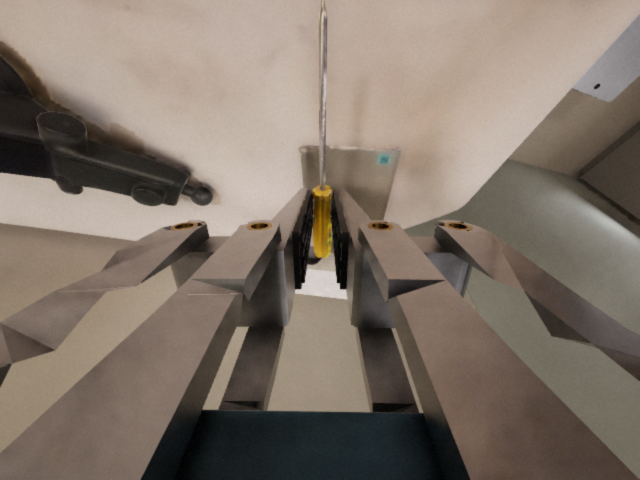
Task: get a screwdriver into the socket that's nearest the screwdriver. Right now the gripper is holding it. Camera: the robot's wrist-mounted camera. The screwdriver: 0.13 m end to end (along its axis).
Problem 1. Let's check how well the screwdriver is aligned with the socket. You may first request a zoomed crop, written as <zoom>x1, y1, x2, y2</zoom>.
<zoom>280, 190, 380, 290</zoom>
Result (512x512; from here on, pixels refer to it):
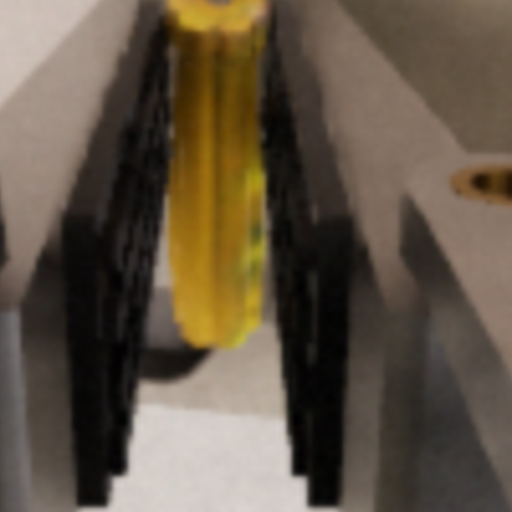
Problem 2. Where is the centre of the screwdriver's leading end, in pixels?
[217, 323]
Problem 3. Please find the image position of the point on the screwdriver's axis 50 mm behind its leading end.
[217, 53]
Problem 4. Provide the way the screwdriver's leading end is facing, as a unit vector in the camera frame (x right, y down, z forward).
[0.01, 0.66, 0.75]
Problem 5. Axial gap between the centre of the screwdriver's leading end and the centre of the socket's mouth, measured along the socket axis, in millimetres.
4 mm
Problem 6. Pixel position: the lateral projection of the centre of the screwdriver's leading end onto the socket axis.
[154, 315]
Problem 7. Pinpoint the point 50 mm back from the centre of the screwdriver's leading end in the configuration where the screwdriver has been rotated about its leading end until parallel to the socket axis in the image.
[218, 46]
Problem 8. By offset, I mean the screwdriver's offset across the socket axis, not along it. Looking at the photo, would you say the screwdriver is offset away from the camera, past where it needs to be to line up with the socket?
No
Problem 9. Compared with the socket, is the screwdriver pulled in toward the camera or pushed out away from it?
Pulled in
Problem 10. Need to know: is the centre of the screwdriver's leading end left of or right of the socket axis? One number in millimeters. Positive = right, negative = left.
9
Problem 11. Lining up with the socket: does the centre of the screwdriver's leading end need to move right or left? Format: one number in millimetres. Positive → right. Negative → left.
-9
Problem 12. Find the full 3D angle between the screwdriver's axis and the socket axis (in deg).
1 degree
